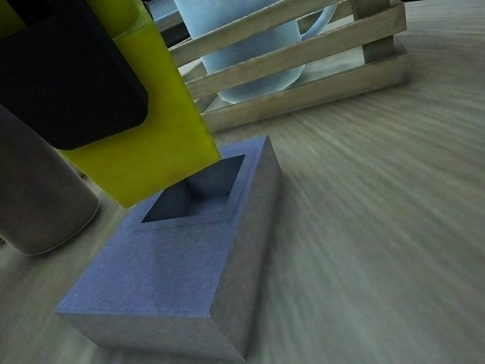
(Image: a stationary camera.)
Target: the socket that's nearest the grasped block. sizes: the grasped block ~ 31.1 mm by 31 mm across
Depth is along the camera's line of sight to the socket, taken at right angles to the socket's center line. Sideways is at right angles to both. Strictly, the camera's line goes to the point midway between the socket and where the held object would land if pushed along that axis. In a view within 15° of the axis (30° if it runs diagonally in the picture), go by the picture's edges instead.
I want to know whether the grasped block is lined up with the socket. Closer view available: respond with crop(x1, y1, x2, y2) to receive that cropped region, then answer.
crop(100, 70, 330, 300)
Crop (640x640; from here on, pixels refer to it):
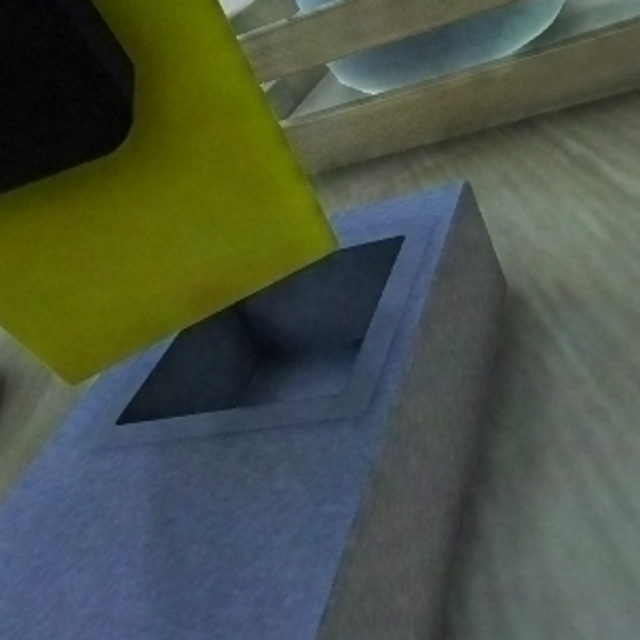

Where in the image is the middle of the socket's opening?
(268, 324)

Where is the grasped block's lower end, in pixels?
(176, 227)

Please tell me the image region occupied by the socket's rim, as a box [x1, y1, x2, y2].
[112, 233, 406, 426]

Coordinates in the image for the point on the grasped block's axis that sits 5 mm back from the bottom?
(153, 196)

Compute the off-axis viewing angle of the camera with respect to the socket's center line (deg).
63

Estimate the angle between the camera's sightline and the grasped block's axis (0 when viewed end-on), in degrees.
54

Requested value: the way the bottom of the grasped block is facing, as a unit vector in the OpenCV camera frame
[0.27, 0.59, 0.76]

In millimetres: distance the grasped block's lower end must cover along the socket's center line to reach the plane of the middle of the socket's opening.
18.7 mm

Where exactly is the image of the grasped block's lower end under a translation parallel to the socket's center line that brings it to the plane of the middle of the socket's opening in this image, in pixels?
(251, 349)

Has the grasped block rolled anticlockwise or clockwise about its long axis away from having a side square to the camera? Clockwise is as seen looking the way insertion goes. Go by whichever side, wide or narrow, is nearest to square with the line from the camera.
clockwise

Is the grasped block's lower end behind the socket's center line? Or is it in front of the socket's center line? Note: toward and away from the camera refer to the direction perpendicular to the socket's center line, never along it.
in front

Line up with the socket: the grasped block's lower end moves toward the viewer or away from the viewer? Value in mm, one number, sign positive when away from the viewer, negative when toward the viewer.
3.9

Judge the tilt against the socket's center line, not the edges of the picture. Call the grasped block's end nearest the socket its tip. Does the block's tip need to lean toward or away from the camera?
It needs to lean toward the camera.

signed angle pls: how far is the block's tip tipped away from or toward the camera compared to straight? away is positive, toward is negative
+19°

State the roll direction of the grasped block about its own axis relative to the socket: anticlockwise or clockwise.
anticlockwise

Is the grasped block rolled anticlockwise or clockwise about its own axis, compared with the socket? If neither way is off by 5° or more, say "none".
anticlockwise
